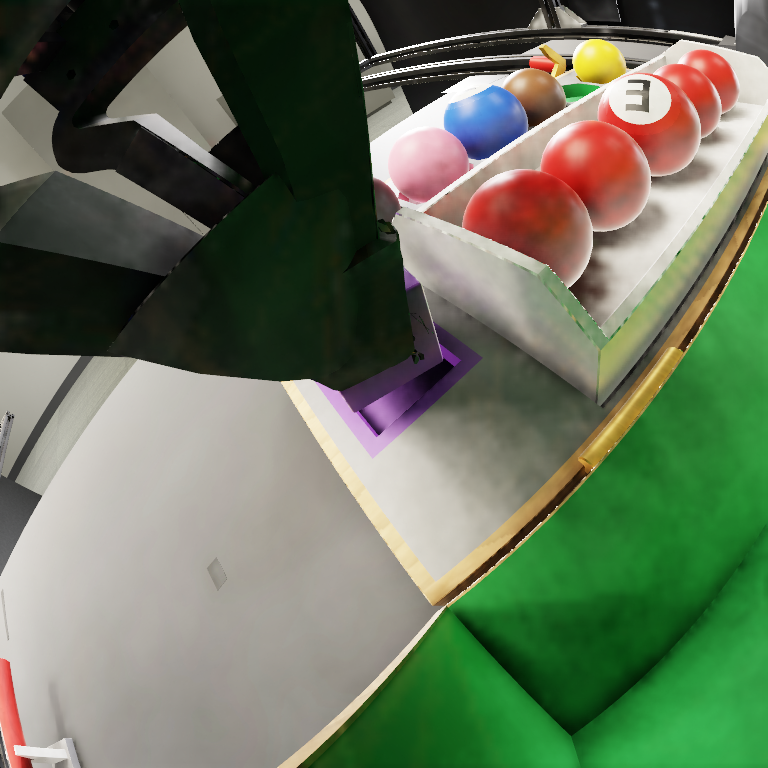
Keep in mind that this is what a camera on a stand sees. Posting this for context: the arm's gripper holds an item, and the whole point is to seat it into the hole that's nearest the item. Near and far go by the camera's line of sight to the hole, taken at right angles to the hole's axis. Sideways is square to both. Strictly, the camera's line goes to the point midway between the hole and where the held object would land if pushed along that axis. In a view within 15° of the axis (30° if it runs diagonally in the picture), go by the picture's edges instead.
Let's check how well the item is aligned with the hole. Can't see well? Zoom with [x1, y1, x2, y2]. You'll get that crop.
[240, 240, 500, 500]
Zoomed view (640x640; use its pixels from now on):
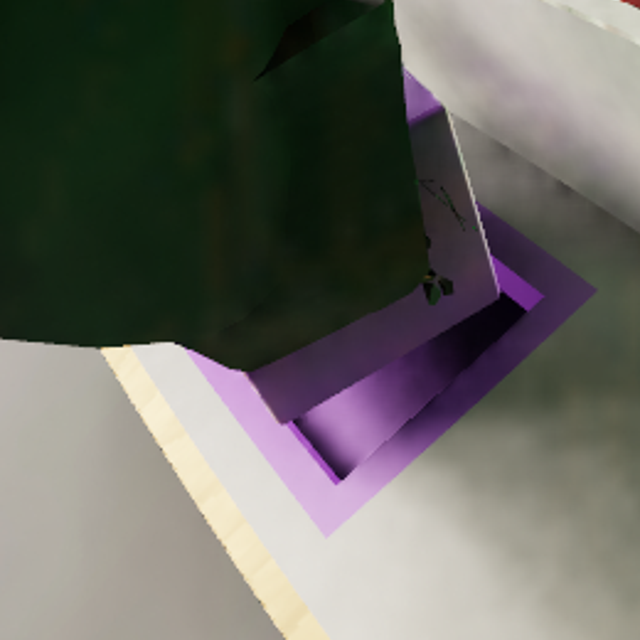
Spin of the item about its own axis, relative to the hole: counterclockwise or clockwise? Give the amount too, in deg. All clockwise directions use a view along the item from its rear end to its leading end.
clockwise, 7 degrees
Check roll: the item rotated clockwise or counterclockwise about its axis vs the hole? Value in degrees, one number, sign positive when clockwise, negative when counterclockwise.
+7
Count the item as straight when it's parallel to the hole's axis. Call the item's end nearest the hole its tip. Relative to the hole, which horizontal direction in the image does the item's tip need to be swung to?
Right
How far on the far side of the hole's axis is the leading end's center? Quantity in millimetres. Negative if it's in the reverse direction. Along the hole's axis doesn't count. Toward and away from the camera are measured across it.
-0.4
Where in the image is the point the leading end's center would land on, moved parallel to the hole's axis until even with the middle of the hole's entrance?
(366, 319)
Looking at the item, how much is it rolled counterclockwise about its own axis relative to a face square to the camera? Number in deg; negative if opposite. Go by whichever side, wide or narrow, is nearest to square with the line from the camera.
+6
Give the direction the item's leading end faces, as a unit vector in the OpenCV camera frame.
[0.29, 0.57, 0.77]
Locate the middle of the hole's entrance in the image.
(365, 317)
